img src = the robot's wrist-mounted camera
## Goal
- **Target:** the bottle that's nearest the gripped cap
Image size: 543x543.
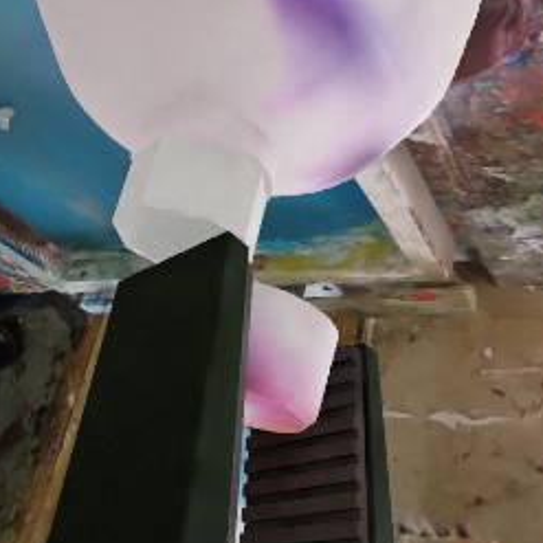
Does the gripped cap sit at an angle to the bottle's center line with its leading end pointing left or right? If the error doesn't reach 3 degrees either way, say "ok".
right
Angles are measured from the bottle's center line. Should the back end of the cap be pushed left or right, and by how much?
Right, 5°
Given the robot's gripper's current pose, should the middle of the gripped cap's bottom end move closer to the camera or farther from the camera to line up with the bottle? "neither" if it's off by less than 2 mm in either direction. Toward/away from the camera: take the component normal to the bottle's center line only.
closer
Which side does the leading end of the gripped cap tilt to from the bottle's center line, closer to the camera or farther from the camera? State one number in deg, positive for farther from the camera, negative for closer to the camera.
0
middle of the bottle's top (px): x=181, y=244
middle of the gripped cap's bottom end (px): x=260, y=316
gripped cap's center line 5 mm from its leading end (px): x=251, y=343
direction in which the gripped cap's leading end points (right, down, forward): [0.32, -0.88, 0.34]
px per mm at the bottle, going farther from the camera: 2.8
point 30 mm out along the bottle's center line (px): x=128, y=431
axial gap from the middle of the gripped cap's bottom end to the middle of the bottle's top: 0.42 cm
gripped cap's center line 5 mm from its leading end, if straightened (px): x=253, y=344
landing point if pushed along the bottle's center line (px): x=265, y=293
